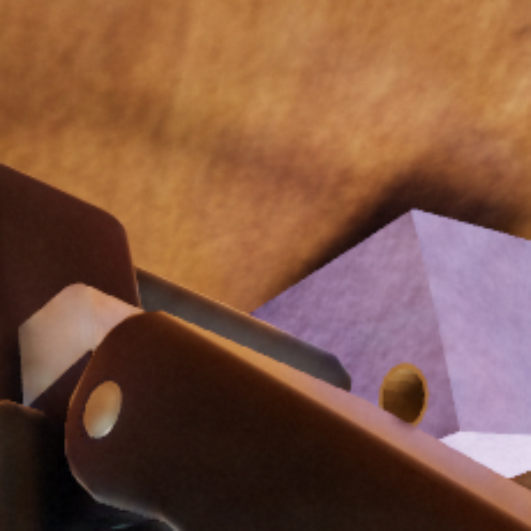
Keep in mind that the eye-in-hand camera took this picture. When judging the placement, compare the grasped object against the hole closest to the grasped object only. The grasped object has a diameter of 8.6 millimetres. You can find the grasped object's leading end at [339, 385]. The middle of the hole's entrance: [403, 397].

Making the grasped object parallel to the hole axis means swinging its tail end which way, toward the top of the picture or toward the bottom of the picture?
down

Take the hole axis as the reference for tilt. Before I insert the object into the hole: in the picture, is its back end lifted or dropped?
Lifted

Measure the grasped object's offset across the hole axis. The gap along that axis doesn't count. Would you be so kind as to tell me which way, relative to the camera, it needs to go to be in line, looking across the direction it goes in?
Toward the camera

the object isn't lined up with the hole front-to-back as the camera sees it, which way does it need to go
forward, toward the camera

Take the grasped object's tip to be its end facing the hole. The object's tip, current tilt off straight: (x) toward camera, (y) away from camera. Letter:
y

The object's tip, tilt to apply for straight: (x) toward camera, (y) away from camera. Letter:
x
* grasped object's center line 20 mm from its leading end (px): [254, 349]
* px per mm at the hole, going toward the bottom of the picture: 6.2

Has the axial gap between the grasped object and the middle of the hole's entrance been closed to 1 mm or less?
no
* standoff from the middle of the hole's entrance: 8.1 mm
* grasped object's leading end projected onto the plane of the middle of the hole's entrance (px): [374, 389]
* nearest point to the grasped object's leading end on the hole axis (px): [368, 394]
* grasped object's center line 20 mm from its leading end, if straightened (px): [244, 376]
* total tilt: 12°
